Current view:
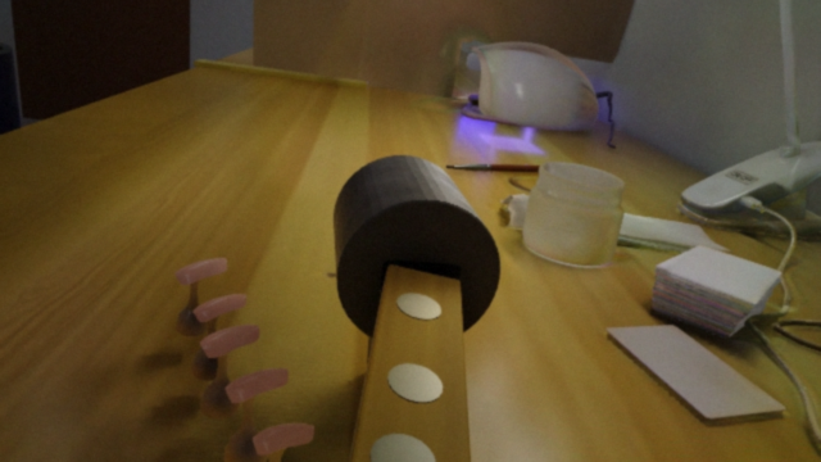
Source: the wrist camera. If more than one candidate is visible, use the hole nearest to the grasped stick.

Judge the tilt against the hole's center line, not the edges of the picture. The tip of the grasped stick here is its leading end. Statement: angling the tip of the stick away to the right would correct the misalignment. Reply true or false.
false
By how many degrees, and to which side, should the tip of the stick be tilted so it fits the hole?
11° to the left
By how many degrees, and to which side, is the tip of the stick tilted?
11° to the right
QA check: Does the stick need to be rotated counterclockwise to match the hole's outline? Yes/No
Yes
